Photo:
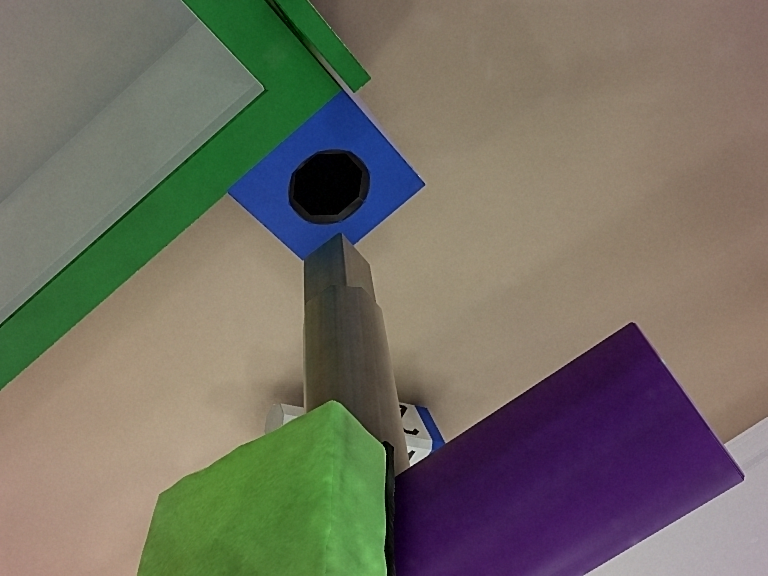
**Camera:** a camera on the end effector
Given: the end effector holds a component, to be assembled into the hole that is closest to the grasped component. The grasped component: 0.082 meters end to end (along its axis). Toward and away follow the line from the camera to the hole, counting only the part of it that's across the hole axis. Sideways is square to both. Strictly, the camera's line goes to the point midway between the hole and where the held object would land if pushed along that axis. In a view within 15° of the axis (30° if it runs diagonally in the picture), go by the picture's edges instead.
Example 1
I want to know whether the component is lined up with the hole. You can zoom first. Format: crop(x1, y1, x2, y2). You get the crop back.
crop(160, 110, 440, 390)
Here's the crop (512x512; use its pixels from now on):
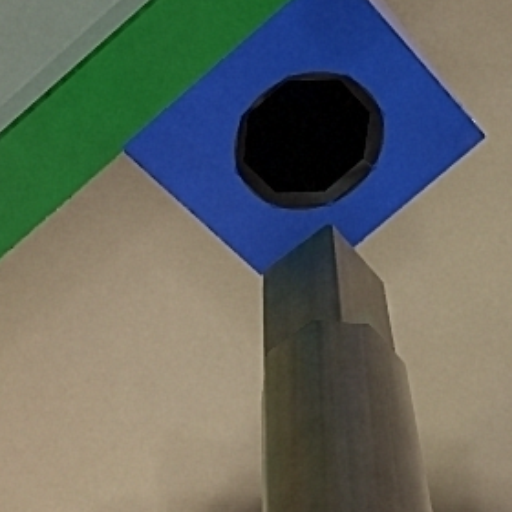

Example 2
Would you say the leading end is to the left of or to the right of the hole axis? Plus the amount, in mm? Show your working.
Leading end at (321, 265), hole at (310, 142)
Gap along the axis ≈ 21.7 mm
Pushed straight in, it lands at (263, 152)
Its miss has a component of 45.7 px left
Scale that way ≈ 9.78 px/mm
Offset = 45.7 / 9.78 = 4.7 mm
Answer: left, 4.7 mm

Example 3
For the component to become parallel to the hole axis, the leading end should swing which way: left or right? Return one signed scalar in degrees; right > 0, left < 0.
-9

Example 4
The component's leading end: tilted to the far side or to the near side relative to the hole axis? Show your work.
If it were straight, the component would be seen about 37° from end-on
It's seen about 25° from end-on
Its back end leans 37 - 25 = 12° to the near side, so its leading end points to the far side
Answer: far side

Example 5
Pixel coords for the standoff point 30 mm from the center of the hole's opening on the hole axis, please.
(401, 303)

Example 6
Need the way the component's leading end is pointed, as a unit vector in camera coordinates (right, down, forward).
[-0.09, -0.46, 0.88]

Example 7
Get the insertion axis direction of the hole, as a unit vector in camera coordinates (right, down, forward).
[-0.32, -0.56, 0.77]

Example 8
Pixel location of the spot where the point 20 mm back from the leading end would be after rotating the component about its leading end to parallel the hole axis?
(388, 395)

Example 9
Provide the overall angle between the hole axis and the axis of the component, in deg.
16°
